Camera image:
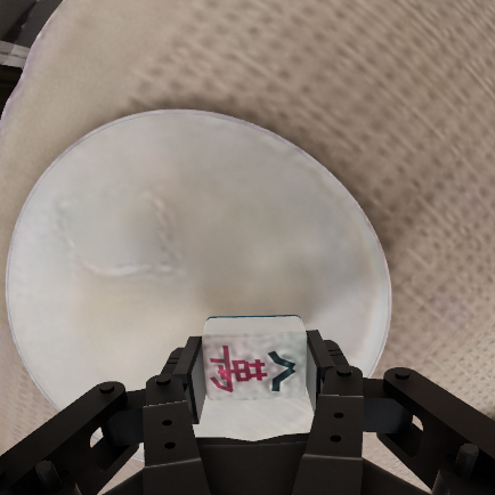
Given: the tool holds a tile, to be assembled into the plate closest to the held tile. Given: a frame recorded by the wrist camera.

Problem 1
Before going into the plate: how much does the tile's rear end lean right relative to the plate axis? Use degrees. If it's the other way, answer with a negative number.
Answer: -1.3
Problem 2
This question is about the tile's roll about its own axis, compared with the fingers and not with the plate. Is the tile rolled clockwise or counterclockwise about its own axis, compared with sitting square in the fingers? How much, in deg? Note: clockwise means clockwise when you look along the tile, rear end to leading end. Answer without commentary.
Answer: 2.2° clockwise
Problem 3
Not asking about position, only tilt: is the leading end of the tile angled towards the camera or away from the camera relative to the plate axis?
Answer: Away
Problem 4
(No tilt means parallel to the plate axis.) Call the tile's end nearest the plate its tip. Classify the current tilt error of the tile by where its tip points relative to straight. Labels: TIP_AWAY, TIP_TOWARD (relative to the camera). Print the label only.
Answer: TIP_AWAY
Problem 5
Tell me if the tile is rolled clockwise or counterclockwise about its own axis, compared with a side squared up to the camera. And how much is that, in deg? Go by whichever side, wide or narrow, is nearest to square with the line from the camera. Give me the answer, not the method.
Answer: 1.2° clockwise
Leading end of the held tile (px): (254, 348)
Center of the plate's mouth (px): (181, 318)
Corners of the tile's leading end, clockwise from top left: (205, 315), (302, 313), (299, 376), (210, 378)
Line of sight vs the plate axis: 32.4°
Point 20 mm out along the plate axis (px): (174, 341)
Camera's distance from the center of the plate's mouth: 17.6 cm
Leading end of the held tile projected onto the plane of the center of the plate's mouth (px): (254, 328)
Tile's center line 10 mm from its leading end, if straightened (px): (255, 361)
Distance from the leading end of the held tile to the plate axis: 0.0363 m
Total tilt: 7.3°
